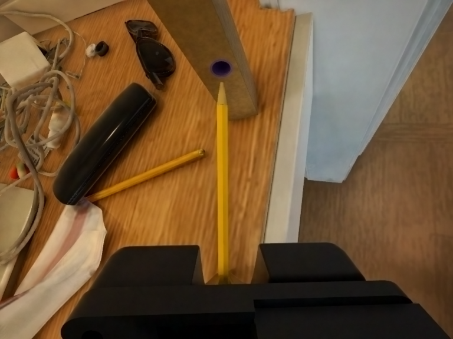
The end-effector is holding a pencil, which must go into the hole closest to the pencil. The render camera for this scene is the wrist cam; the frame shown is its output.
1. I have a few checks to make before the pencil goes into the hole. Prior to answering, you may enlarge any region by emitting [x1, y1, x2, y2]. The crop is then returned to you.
[170, 40, 270, 140]
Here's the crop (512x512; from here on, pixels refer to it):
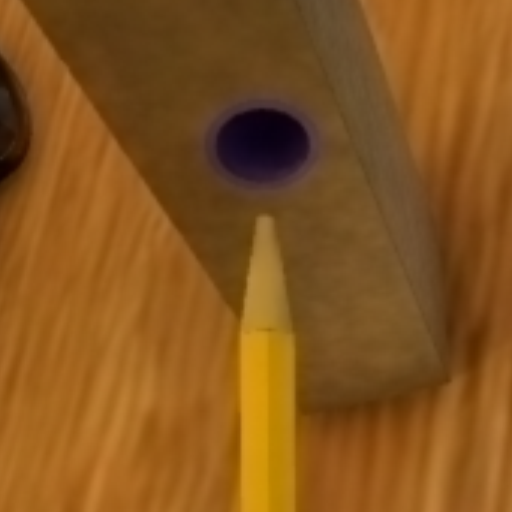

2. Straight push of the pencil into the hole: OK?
No. Swing the pencil's back end 22° to the near side, pivoting on its leading end. Then push it straight in.
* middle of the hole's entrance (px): (262, 147)
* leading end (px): (265, 218)
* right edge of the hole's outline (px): (310, 146)
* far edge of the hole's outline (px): (263, 182)
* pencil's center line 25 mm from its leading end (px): (267, 422)
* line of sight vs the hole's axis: 45°
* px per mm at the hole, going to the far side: 6.0
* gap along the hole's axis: 12.9 mm
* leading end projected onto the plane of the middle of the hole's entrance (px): (263, 135)
